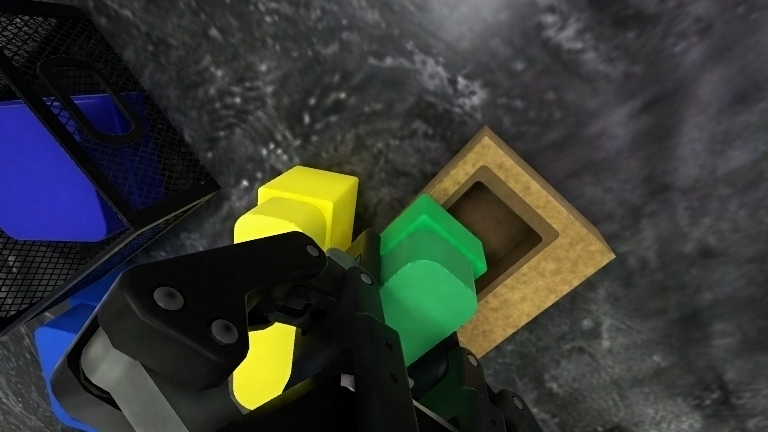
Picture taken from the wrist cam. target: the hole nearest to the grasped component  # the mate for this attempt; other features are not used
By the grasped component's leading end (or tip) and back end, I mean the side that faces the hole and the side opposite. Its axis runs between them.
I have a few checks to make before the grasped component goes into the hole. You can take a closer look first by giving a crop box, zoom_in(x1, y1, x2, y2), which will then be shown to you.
zoom_in(200, 0, 620, 420)
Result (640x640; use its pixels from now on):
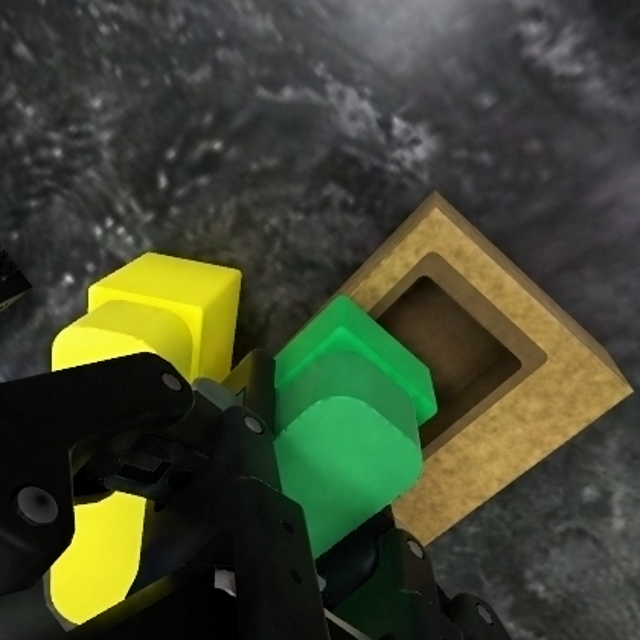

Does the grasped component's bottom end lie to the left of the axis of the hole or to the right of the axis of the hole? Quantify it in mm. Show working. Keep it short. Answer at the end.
Leading end at (302, 408), hole at (381, 402)
Gap along the axis ≈ 3.9 mm
Pushed straight in, it lands at (305, 402)
Its miss has a component of 74.1 px to the left
Scale that way ≈ 3.73 px/mm
Offset = 74.1 / 3.73 = 19.9 mm
So: left, 19.9 mm

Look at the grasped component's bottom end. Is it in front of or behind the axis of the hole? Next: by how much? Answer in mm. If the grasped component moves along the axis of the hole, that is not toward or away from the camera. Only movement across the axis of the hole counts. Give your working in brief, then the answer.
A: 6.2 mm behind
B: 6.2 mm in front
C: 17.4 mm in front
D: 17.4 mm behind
Leading end at (302, 408), hole at (381, 402)
Gap along the axis ≈ 3.9 mm
Pushed straight in, it lands at (305, 402)
Its miss has a component of 20.5 px away from the viewer
Scale that way ≈ 3.29 px/mm
Offset = 20.5 / 3.29 = 6.2 mm
So: A

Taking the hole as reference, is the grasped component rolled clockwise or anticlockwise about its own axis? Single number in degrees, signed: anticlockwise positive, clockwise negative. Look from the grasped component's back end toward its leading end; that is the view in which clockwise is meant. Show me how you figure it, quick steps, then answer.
Across its leading end, its midline runs from (258, 372) to (345, 443)
Matched to the hole, that would run from (257, 373) to (346, 442)
So it's rolled about 2° clockwise
So: -2

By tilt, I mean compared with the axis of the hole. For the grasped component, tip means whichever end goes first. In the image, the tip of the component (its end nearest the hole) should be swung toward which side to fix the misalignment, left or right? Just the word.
right

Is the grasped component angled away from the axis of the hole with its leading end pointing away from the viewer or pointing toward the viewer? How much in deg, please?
toward, 4°

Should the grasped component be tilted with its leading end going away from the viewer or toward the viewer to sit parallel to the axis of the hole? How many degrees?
away, 4°

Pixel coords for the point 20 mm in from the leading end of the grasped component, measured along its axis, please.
(297, 454)

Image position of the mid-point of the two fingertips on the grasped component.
(291, 422)

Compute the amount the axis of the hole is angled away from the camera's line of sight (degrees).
27°
